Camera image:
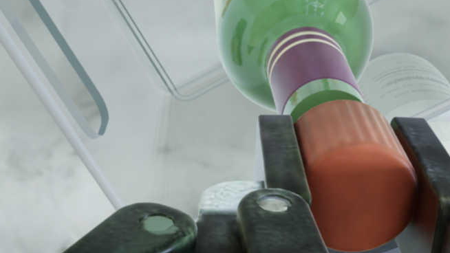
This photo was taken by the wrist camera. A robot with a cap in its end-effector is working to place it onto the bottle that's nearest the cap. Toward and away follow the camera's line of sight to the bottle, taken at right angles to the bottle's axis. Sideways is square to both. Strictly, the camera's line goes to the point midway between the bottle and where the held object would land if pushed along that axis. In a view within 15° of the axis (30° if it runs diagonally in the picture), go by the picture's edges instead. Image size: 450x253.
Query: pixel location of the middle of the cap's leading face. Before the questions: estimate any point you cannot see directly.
x=339, y=151
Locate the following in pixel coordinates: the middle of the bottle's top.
x=328, y=130
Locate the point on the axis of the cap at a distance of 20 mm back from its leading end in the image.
x=355, y=197
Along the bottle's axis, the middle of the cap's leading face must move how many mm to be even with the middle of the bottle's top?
20 mm
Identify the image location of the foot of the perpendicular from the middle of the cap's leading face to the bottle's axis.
x=342, y=168
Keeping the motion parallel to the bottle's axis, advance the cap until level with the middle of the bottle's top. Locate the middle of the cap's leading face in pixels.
x=325, y=114
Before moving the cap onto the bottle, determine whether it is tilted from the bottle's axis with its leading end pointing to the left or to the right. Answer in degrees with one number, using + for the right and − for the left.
0
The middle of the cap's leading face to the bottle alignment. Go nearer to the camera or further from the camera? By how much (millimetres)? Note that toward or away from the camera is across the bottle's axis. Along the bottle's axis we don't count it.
Further, 4 mm
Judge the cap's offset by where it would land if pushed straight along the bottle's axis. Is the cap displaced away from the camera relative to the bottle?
No
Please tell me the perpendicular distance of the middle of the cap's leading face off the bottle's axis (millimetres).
4 mm
